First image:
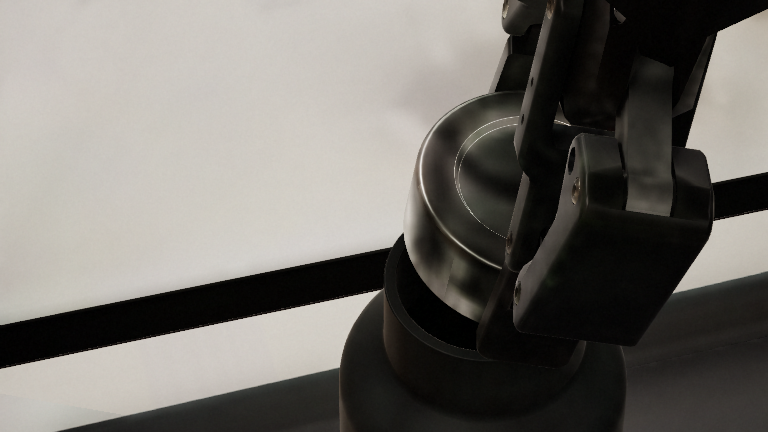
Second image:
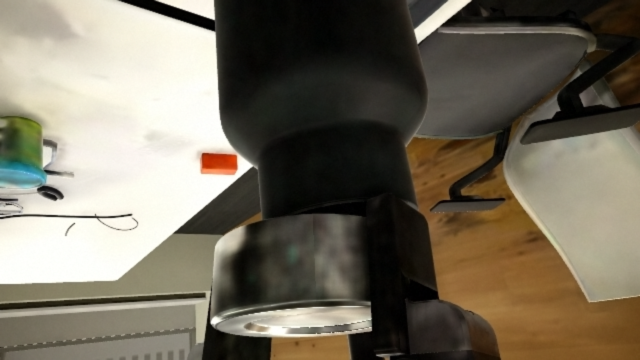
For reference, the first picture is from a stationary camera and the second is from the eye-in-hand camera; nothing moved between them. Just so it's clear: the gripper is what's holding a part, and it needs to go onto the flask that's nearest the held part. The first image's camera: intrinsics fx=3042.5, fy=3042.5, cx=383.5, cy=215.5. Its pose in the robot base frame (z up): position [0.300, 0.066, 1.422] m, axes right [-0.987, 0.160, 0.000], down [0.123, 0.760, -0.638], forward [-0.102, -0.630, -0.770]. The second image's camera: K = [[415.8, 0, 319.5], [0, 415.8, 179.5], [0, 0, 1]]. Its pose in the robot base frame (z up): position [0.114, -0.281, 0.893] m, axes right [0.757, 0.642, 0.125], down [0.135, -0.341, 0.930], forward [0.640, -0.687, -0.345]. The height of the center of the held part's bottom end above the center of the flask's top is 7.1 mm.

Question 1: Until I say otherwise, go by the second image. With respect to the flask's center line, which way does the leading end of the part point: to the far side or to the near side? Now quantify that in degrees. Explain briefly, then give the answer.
If it were straight, the part would be seen about 79° from end-on
It's seen about 72° from end-on
Its rear end leans 79 - 72 = 7° to the near side, so its leading end points to the far side
So: Far side, 7 deg
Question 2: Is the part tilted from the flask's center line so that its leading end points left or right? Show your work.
Leading end at (311, 248)
20 mm back along its center line: (314, 317)
If it were straight, that would be at (320, 318)
The difference has a component of 5.1 px left
At about 3.55 px/mm, that's 5.1 / 3.55 = 1.4 mm
Its rear end leans asin(1.4 / 20) = 4° that way, so its leading end points right
So: Right
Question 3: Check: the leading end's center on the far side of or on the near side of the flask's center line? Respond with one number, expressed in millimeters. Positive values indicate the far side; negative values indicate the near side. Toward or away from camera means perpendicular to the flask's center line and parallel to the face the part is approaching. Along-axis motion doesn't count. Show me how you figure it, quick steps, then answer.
The second image: leading end at (311, 248), flask at (340, 223)
The first image: leading end at (522, 238), flask at (487, 278)
Let g be the gap along the axis, d the offset away from the second image's camera, and s the offset to the right in the second image
s ≈ -9.8 mm
In the second image it looks 6.2 mm out along the axis: 0.97 g + 0.24 d + 0.01 s = 6.2
In the first image it looks 7.8 mm across the axis (right is positive): -0.82 d - 0.57 s = 7.8
Solving: g = 7.2 mm, d = -2.7 mm
So: -2.7
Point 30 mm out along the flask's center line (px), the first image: (490, 196)
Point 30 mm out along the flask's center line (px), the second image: (355, 324)
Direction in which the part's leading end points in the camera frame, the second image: [-0.05, -0.89, 0.45]
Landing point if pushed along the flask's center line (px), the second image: (309, 225)
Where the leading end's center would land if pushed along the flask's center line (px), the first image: (520, 258)
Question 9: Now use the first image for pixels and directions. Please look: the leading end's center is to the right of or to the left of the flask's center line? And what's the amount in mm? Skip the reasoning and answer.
Right, 7.7 mm
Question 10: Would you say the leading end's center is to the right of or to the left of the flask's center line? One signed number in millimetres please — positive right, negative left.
7.7
